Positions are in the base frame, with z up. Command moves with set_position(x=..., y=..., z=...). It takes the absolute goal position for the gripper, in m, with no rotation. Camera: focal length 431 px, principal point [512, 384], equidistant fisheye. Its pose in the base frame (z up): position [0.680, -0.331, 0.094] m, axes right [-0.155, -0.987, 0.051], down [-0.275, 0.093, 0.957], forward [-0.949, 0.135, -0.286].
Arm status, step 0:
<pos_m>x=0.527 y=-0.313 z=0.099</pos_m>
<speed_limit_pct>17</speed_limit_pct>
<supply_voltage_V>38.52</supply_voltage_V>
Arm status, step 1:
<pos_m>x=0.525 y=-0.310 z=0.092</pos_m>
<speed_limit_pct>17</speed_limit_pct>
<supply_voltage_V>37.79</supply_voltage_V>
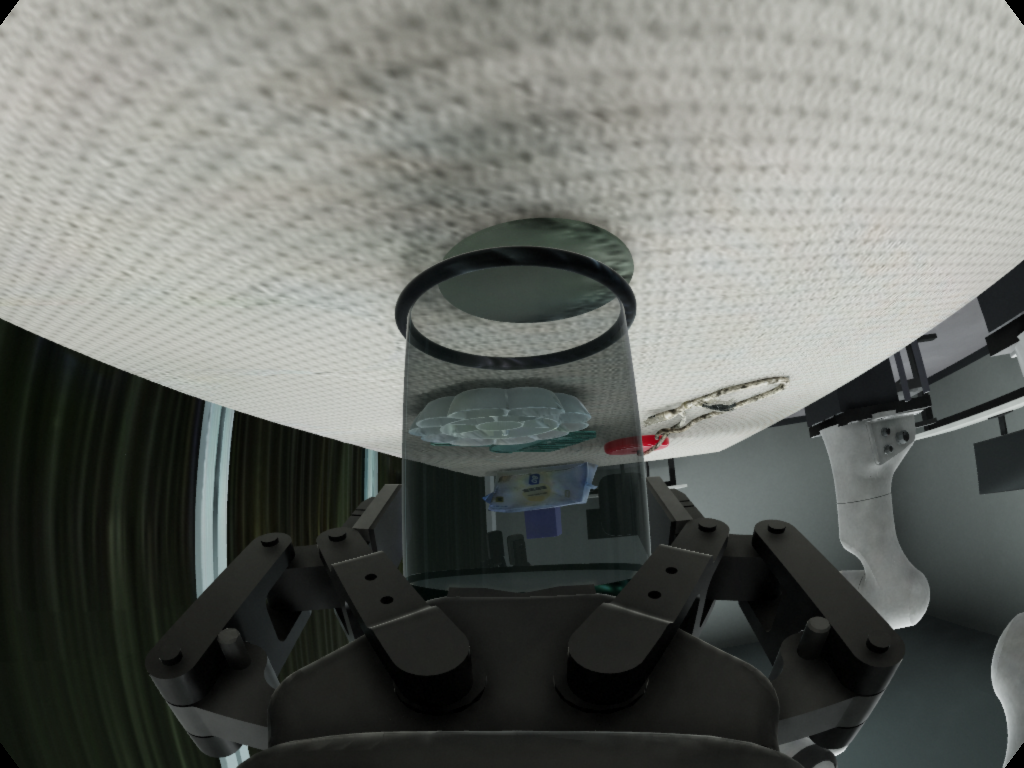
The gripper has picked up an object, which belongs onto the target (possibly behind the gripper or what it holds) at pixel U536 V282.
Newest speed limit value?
17%
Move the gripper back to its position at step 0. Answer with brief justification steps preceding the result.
Now at x=0.525 y=-0.310 z=0.092
Move by x=0.002 y=-0.003 z=0.007
x: 0.525 + 0.002 = 0.527
y: -0.310 - 0.003 = -0.313
z: 0.092 + 0.007 = 0.099
So: set_position(x=0.527, y=-0.313, z=0.099)
